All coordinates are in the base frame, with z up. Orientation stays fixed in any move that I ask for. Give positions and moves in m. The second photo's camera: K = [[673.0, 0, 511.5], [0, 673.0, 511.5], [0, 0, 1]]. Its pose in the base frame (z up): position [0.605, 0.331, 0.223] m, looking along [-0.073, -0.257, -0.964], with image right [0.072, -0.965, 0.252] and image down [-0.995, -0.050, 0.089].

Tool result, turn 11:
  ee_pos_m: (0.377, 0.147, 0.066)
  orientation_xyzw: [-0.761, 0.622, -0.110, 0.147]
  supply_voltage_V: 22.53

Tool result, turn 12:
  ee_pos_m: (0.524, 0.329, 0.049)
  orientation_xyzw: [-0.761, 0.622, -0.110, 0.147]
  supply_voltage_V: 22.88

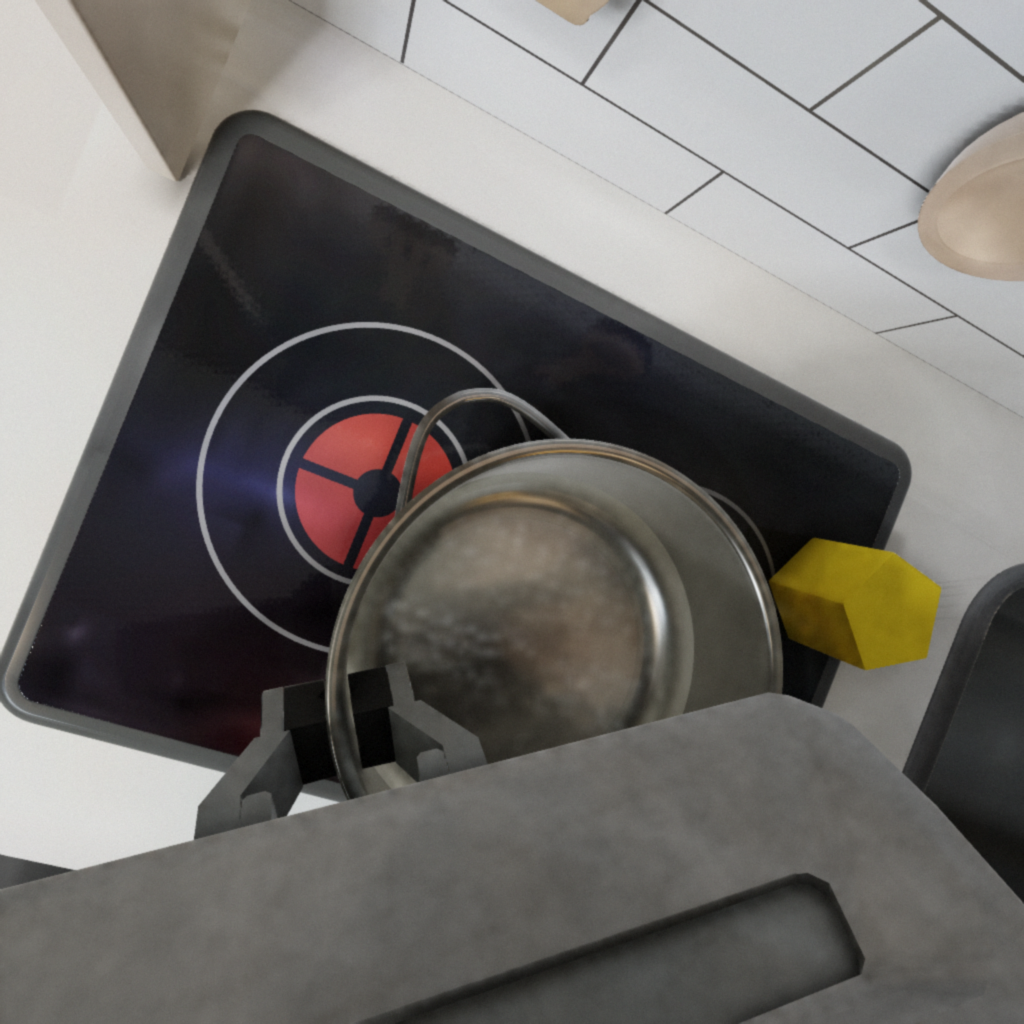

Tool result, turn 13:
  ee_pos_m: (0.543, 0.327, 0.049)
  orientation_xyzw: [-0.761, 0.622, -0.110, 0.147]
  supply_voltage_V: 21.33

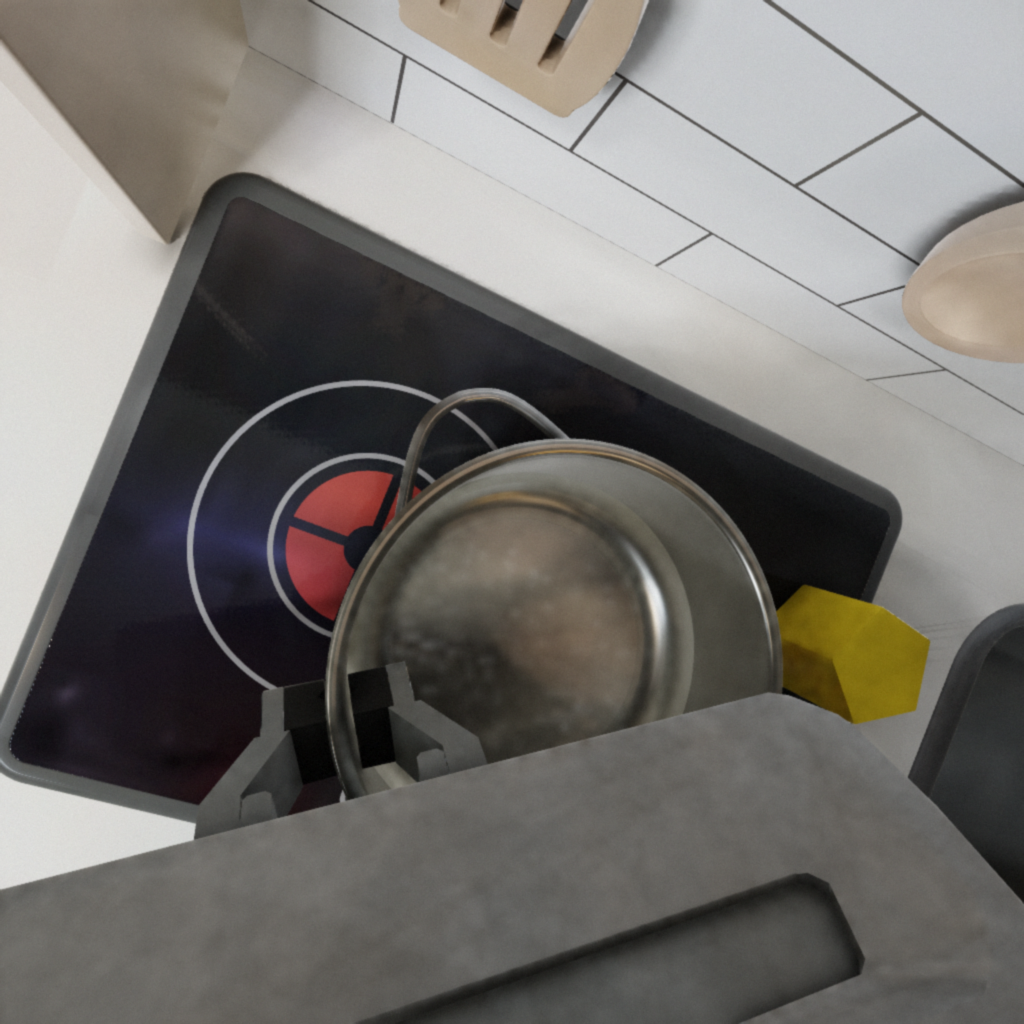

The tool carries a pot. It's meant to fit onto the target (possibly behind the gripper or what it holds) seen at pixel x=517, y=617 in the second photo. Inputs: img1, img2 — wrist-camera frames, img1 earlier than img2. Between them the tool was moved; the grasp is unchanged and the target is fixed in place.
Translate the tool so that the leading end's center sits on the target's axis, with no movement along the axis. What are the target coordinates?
(0.550, 0.325, 0.049)
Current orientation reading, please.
[-0.761, 0.622, -0.110, 0.147]
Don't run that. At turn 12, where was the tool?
(0.524, 0.329, 0.049)
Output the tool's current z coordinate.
0.049
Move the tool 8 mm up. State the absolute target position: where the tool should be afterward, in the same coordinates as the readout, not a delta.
(0.543, 0.327, 0.057)
